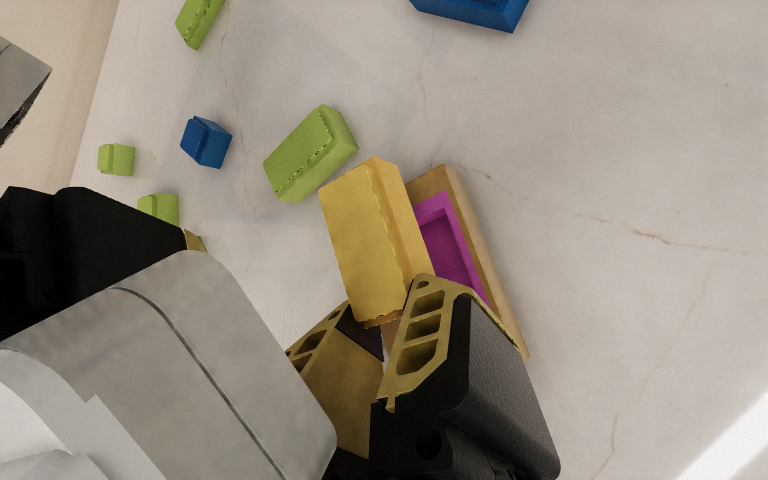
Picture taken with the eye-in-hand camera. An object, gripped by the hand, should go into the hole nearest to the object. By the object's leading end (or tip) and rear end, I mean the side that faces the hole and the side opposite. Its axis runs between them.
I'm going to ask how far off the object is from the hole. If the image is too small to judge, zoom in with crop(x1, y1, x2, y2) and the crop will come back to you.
crop(240, 110, 580, 450)
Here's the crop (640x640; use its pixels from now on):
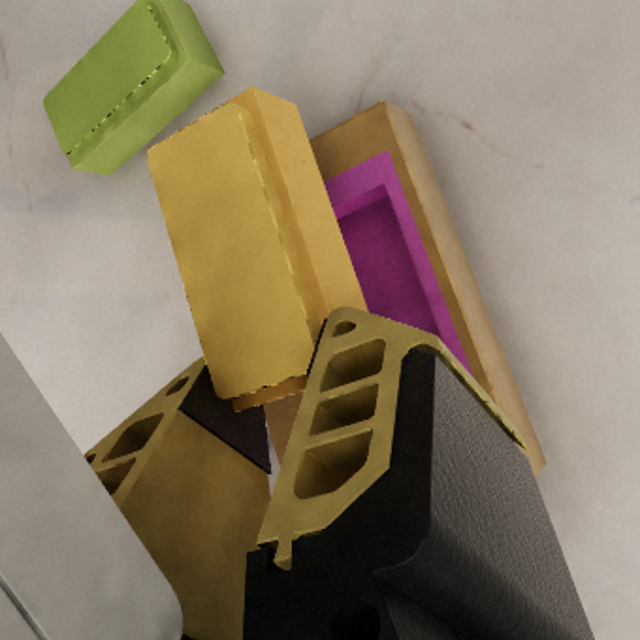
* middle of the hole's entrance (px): [369, 321]
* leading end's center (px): [282, 253]
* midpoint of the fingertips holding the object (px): [296, 344]
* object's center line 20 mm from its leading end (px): [235, 251]
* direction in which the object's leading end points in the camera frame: [0.52, 0.04, 0.86]
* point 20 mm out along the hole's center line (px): [335, 326]
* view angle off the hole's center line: 25 deg
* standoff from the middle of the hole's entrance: 32.0 mm
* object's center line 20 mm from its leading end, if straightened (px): [234, 251]
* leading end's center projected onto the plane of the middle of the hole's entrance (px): [343, 255]
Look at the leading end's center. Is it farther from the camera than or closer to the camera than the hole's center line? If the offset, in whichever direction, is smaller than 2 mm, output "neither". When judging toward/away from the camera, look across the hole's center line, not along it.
farther
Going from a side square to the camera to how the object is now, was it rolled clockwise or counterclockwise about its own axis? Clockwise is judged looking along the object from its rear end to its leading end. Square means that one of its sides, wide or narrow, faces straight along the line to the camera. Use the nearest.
counterclockwise
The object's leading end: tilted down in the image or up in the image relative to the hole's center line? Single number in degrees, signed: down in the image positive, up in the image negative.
0
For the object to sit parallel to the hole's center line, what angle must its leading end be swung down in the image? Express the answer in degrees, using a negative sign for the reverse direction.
0
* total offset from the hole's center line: 19.5 mm
